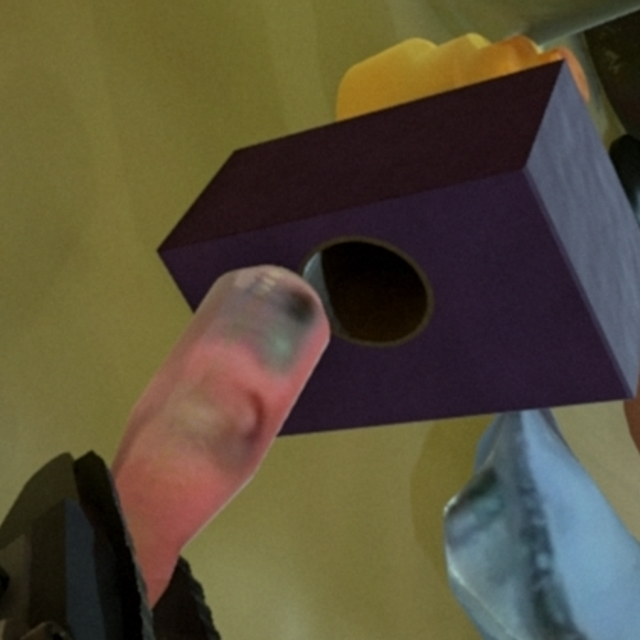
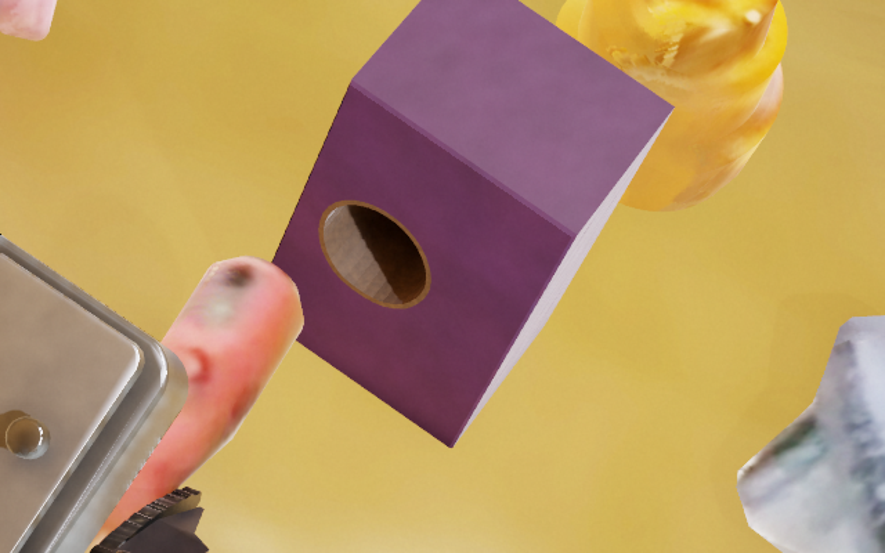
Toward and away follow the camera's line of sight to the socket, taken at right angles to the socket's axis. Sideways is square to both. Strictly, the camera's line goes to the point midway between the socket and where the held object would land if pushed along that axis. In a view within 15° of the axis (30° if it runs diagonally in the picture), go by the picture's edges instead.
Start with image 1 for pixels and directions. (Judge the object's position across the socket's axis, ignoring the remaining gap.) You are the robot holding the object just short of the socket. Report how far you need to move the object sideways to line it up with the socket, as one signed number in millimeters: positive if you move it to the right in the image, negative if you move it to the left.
+13 mm
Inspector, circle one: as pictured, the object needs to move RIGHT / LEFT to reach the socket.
Right
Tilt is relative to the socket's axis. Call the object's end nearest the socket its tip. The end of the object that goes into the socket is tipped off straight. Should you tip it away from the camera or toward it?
away
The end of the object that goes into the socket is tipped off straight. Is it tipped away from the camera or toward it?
toward
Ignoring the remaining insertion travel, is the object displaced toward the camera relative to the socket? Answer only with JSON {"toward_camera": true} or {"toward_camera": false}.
{"toward_camera": true}
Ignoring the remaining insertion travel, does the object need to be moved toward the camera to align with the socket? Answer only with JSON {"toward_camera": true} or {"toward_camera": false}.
{"toward_camera": false}
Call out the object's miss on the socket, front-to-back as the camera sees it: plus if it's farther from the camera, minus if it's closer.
-6 mm
